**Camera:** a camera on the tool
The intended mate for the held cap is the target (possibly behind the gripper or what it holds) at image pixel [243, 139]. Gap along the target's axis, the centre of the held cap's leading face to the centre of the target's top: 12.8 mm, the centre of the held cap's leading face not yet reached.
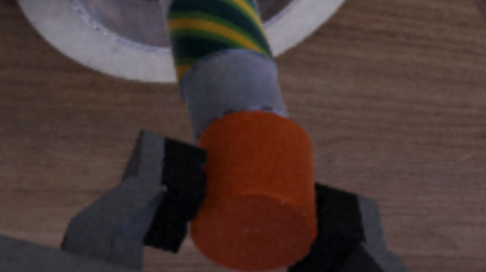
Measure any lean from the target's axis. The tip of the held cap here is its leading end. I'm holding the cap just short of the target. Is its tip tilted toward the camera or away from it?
Away from the camera.

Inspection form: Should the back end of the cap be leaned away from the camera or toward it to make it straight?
The back end should be leaned 10.1° away from the camera.

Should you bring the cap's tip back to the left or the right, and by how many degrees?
The left, 11.7°

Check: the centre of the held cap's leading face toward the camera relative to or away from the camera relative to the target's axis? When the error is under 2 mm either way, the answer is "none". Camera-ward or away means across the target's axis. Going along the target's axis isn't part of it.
toward

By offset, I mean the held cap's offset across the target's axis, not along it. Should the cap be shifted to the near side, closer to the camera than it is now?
No

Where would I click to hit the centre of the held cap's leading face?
x=254, y=153

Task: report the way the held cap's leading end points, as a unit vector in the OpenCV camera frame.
[0.07, -0.68, 0.73]

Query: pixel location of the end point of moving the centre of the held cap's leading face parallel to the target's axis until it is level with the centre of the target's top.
x=242, y=110

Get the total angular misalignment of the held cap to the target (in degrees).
15.4
